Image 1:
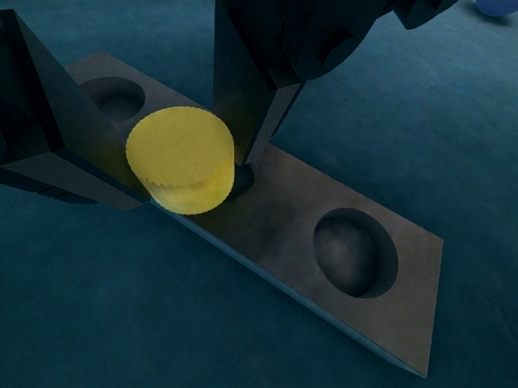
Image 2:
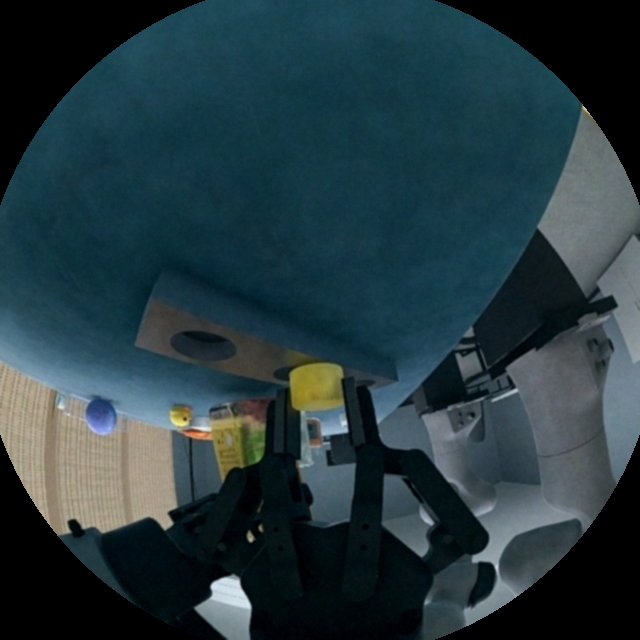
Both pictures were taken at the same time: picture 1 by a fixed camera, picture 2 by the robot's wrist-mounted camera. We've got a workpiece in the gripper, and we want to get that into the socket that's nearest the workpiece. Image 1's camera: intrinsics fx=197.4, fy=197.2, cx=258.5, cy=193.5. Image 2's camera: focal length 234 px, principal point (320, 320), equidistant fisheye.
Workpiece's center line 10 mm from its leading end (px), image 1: (187, 161)
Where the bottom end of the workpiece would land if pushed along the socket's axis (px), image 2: (315, 370)
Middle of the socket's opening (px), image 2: (299, 374)

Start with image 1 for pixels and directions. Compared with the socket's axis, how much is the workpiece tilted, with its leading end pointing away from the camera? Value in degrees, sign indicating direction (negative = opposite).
0
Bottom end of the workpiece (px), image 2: (316, 372)
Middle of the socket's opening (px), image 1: (217, 166)
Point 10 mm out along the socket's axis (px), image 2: (300, 390)
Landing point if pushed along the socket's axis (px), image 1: (193, 178)
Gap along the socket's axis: 1.4 mm
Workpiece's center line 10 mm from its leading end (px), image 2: (317, 389)
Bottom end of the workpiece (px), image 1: (193, 176)
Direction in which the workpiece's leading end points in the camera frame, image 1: [-0.12, 0.44, 0.89]

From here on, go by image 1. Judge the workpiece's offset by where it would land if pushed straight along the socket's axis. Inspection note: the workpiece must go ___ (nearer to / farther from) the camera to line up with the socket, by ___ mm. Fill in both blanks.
Farther from, 3.9 mm

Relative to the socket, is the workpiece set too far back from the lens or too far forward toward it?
Too far forward toward the lens, 3.9 mm.
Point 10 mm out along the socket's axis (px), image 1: (215, 149)
